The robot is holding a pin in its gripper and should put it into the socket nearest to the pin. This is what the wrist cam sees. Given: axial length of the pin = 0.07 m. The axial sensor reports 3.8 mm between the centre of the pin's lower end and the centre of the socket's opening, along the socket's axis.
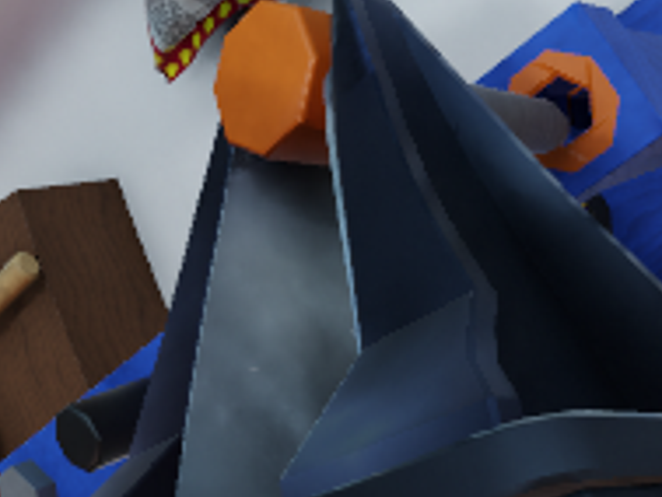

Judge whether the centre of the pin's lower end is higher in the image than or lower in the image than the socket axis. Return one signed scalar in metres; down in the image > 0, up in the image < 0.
+0.0032
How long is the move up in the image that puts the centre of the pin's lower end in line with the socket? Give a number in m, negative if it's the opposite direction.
+0.0032
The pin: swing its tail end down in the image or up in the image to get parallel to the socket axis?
down
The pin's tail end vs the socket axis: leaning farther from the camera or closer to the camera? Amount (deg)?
farther, 12 deg
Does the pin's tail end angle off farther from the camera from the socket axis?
yes
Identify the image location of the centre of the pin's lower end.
(555, 129)
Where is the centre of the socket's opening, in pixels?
(560, 111)
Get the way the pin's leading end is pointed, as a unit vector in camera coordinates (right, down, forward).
[0.61, 0.15, 0.78]
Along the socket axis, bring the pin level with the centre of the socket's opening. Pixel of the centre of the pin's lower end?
(562, 128)
